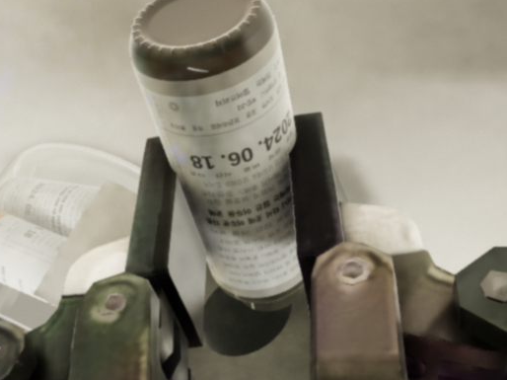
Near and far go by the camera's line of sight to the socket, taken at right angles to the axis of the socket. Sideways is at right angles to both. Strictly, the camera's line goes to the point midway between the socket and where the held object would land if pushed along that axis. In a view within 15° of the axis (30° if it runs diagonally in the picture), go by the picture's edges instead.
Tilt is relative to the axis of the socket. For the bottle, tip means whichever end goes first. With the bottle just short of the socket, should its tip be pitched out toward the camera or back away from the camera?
Out toward the camera

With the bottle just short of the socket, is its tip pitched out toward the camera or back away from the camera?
Back away from the camera

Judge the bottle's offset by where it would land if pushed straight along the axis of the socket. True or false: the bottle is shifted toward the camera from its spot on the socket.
True

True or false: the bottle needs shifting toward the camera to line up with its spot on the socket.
False

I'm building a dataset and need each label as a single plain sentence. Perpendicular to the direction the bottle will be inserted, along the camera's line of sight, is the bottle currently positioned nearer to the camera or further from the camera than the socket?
It is positioned nearer to the camera.

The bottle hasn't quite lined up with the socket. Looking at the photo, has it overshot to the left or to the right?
It has overshot to the right.

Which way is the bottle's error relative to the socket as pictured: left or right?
Right

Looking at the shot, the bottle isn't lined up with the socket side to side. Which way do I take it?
Left

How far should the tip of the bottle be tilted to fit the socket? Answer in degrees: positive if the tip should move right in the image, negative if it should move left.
+10.0°
